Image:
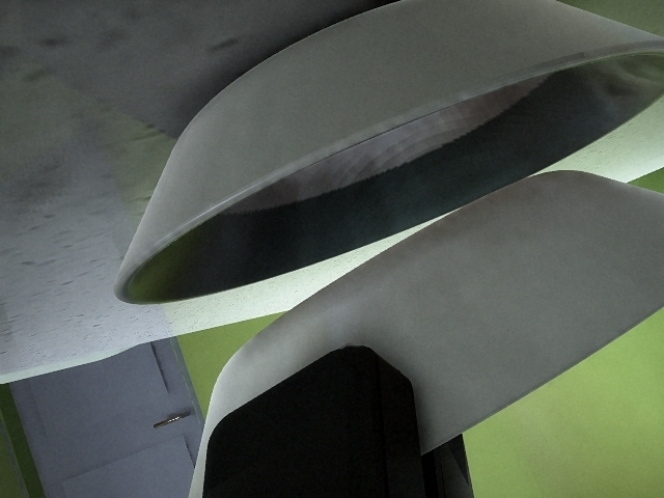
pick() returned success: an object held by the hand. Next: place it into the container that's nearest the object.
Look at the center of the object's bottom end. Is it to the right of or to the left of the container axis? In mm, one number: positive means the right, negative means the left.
-6
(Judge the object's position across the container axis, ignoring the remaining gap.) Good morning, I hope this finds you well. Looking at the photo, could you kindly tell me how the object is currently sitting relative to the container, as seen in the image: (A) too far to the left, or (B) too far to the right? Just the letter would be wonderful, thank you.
A
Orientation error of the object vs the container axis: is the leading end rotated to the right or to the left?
left
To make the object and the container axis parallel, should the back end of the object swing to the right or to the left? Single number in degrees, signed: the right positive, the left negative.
-9
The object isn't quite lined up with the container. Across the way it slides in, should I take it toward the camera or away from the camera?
away
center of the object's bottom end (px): (387, 266)
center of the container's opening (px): (401, 195)
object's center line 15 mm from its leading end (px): (440, 354)
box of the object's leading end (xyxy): [217, 161, 558, 361]
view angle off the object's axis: 86°
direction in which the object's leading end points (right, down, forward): [-0.50, -0.86, 0.13]
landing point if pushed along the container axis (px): (363, 205)
